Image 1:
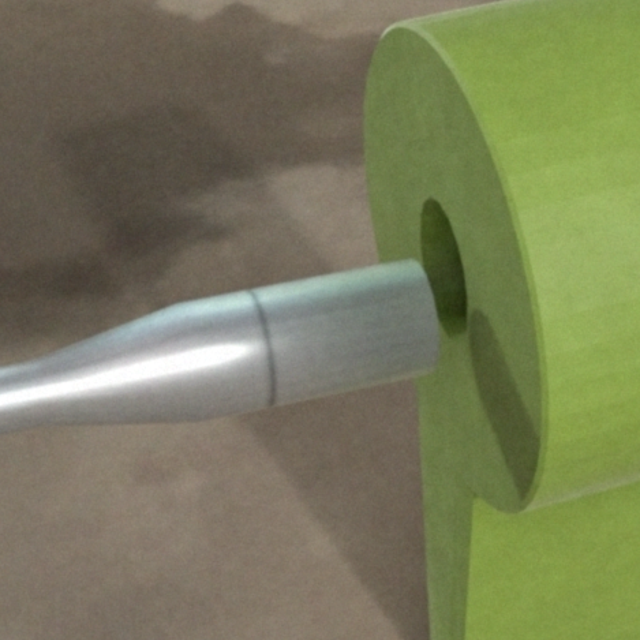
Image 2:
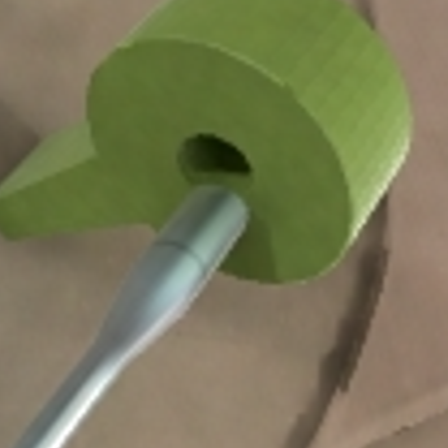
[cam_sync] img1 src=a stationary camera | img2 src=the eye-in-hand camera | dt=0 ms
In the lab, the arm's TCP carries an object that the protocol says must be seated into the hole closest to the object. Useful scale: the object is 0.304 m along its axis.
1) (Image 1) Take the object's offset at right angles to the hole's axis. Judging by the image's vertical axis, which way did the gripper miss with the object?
Down
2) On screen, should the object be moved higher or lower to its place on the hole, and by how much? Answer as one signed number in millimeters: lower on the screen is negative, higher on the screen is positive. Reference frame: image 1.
+4.9 mm
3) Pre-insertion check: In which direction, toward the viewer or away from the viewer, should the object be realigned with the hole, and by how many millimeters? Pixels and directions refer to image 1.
Away from the viewer, 4.8 mm
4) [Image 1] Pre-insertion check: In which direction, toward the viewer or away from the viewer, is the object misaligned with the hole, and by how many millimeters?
Toward the viewer, 4.8 mm
